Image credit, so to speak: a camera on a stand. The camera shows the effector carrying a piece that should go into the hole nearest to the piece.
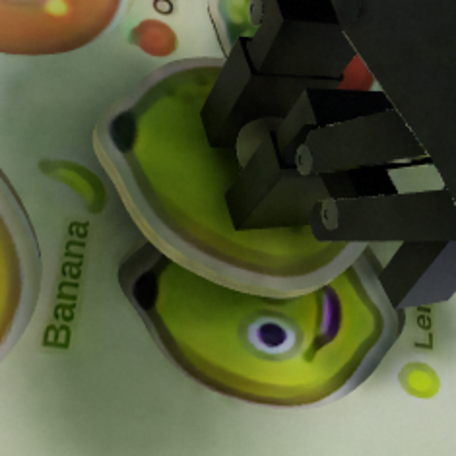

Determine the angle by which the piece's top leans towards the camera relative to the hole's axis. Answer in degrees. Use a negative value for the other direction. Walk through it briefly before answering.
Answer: Leading end at (249, 179)
10 mm back along its center line: (269, 152)
If it were straight, that would be at (262, 147)
The difference has a component of 0.5 px nearer to the camera
At about 4.25 px/mm, that's 0.5 / 4.25 = 0.1 mm
Its top leans asin(0.1 / 10) = 1° that way, so its leading end points further from the camera
=> +1
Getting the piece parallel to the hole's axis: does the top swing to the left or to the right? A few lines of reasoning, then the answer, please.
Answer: Leading end at (249, 179)
10 mm back along its center line: (269, 152)
If it were straight, that would be at (262, 147)
The difference has a component of 8.3 px to the right
At about 5.64 px/mm, that's 8.3 / 5.64 = 1.5 mm
Its top leans asin(1.5 / 10) = 9° that way, so its leading end points to the left
=> left
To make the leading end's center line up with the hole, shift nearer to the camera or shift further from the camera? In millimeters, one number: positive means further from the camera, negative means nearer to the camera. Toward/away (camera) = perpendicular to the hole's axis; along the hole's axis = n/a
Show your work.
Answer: Leading end at (249, 179), hole at (272, 290)
Gap along the axis ≈ 11.2 mm
Pushed straight in, it lands at (237, 211)
Its miss has a component of 55.8 px further from the camera
Scale that way ≈ 4.09 px/mm
Offset = 55.8 / 4.09 = 13.6 mm
=> -13.6
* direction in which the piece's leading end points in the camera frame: [-0.47, 0.30, 0.83]
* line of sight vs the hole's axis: 31°
